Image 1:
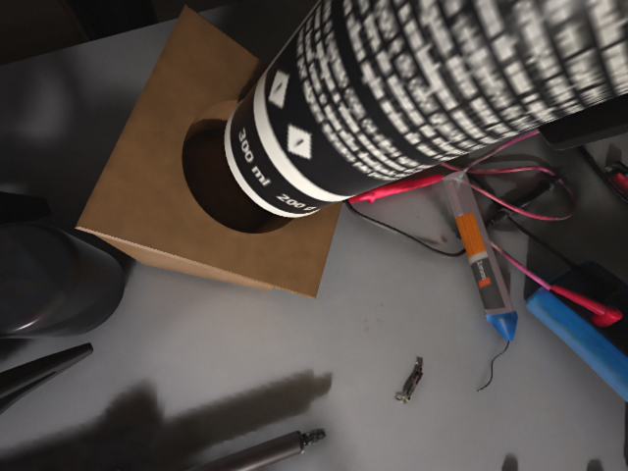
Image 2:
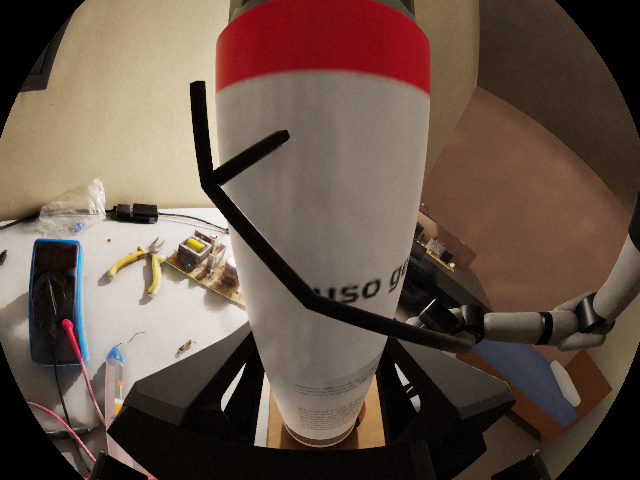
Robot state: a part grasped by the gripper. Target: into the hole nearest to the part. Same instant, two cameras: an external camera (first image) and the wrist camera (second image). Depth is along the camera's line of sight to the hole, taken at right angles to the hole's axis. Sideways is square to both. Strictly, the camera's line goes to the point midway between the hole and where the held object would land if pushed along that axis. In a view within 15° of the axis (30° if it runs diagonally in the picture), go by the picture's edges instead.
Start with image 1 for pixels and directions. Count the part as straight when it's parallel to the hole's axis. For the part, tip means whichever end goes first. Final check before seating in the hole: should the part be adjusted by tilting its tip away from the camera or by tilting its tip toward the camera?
It should be adjusted by tilting its tip 8° away from the camera.
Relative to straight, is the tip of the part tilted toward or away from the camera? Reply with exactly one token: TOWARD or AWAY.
TOWARD
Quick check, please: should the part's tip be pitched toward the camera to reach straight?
No
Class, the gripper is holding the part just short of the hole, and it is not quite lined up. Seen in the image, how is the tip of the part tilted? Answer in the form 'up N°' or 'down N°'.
down 3°
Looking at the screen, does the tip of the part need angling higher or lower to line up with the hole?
Higher
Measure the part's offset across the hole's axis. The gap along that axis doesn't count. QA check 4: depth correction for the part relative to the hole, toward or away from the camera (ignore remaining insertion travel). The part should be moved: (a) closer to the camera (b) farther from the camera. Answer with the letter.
a
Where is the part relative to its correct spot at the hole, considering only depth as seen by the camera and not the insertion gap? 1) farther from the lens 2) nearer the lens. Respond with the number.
1
